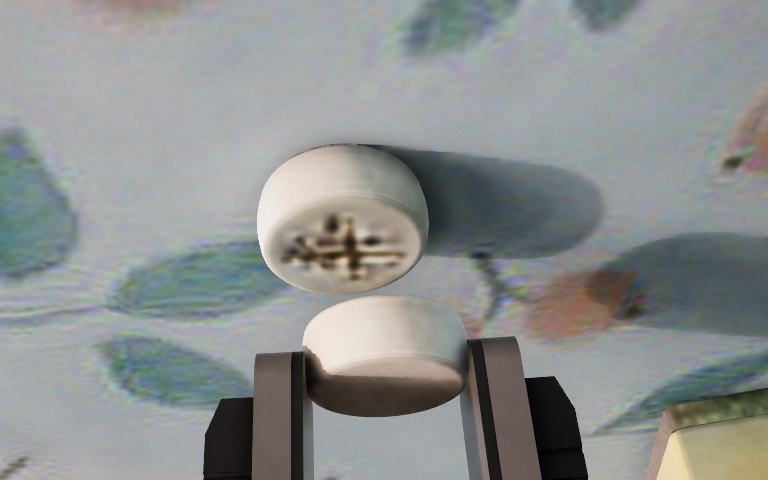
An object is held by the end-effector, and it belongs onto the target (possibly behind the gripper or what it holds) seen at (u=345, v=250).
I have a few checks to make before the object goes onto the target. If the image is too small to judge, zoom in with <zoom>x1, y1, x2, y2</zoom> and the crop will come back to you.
<zoom>70, 30, 520, 480</zoom>
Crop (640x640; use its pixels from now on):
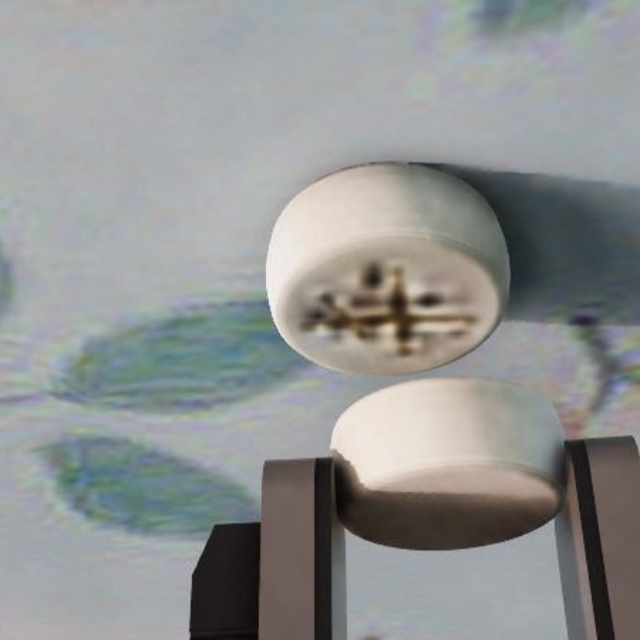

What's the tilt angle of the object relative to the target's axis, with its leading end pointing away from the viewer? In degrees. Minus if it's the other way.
-7

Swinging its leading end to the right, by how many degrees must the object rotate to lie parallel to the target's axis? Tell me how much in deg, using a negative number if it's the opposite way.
-1

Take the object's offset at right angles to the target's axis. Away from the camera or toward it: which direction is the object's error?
Away from the camera.

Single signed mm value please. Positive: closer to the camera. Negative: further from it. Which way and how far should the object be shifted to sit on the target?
12.9
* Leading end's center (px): [445, 423]
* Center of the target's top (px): [391, 313]
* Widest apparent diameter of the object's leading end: 228 px
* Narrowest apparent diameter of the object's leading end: 98 px
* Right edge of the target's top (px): [510, 303]
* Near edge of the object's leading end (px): [442, 370]
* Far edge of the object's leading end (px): [448, 468]
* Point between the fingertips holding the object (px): [453, 544]
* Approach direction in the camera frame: [-0.08, -0.78, 0.61]
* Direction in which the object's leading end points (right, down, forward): [-0.07, -0.86, 0.51]
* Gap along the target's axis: 5.3 mm
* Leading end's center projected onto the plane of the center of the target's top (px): [441, 382]
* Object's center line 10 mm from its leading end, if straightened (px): [453, 507]
